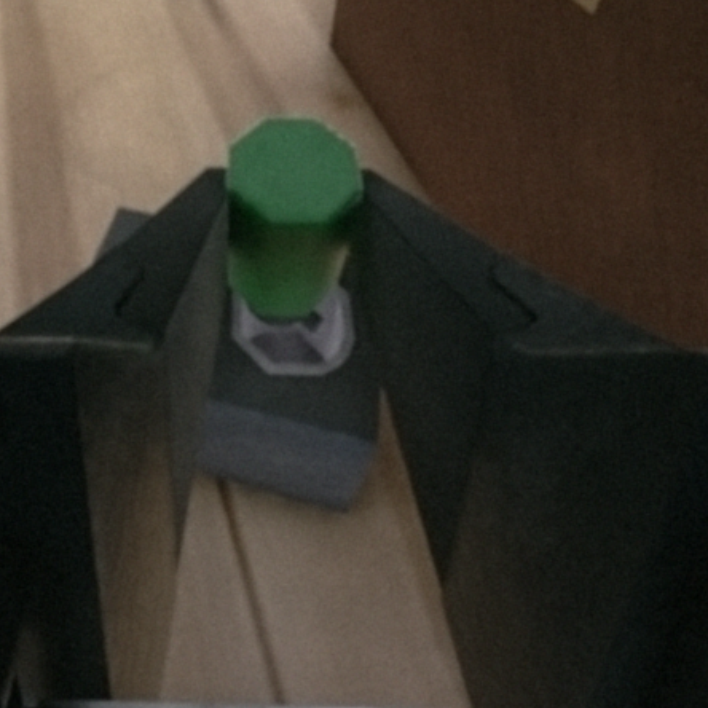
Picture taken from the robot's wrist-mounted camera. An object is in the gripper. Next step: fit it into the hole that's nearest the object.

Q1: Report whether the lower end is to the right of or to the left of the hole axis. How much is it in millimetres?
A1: left, 3 mm
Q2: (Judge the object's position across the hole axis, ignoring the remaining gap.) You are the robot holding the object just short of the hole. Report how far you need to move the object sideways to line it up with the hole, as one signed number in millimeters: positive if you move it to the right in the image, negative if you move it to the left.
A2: +3 mm
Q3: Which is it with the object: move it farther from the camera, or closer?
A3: Move it closer to the camera, 1 mm.
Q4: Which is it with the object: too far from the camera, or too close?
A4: Too far from the camera, 1 mm.
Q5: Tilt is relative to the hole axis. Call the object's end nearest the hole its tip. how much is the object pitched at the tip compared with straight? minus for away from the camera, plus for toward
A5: -6°
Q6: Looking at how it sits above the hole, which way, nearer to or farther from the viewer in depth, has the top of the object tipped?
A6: Toward the viewer
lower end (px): [277, 297]
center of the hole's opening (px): [291, 314]
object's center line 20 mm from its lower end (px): [283, 250]
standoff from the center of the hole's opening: 3 mm
